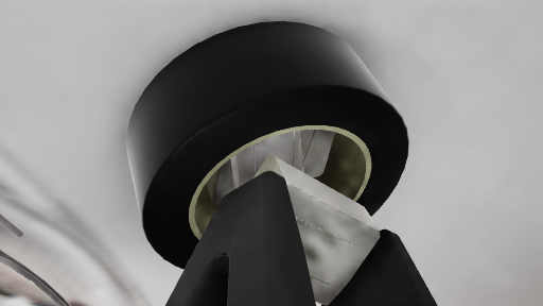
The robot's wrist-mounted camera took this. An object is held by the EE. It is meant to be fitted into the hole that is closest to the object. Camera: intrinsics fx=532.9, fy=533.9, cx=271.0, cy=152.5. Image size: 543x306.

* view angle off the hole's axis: 55°
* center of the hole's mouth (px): (283, 197)
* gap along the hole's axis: 6.8 mm
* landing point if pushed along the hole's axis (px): (284, 195)
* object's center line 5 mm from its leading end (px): (303, 238)
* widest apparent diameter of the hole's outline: 182 px
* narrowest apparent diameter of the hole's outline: 106 px
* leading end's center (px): (295, 221)
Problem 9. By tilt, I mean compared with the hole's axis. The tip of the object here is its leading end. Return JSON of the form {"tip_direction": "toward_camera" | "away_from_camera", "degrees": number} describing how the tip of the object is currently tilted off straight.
{"tip_direction": "away_from_camera", "degrees": 15}
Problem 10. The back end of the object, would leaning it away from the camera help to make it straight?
Yes
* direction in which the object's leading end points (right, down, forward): [-0.25, -0.52, 0.82]
